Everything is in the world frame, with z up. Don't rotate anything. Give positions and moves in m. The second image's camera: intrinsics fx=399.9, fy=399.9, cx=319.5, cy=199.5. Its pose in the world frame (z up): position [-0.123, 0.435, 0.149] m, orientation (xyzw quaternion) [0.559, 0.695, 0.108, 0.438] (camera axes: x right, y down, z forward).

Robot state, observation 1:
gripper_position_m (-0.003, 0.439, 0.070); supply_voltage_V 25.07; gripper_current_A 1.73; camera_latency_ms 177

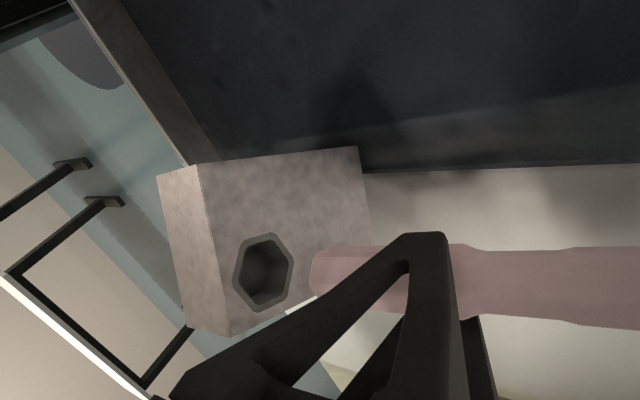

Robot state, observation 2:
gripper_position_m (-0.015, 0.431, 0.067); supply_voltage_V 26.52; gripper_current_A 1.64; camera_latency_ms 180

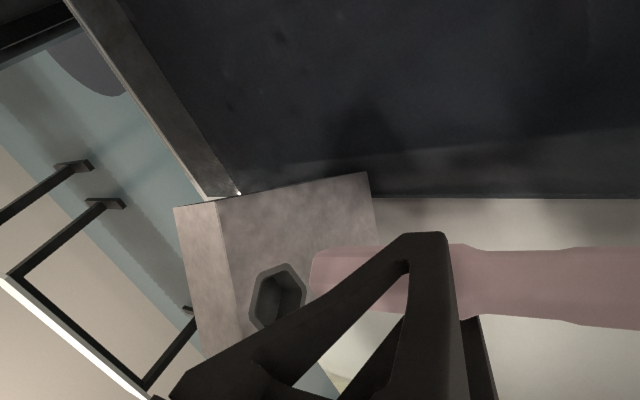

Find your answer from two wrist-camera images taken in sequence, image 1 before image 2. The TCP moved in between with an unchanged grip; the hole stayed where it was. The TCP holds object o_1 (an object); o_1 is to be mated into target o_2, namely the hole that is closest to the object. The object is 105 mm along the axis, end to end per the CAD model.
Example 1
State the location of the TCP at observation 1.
(-0.003, 0.439, 0.070)
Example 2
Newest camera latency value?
180 ms
